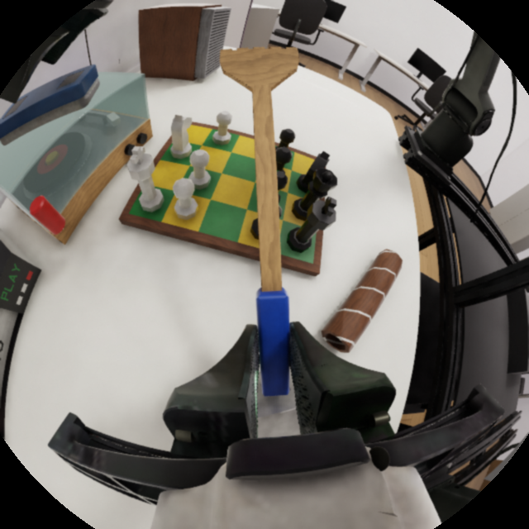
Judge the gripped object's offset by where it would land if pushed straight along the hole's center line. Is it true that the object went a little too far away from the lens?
No
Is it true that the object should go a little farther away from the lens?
Yes
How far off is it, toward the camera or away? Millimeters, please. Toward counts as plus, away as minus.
+8.1 mm
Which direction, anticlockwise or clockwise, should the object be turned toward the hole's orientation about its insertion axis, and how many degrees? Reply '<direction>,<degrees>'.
anticlockwise,16
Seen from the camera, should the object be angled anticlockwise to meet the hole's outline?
Yes
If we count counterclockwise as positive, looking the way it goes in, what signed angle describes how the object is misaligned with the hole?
-16°
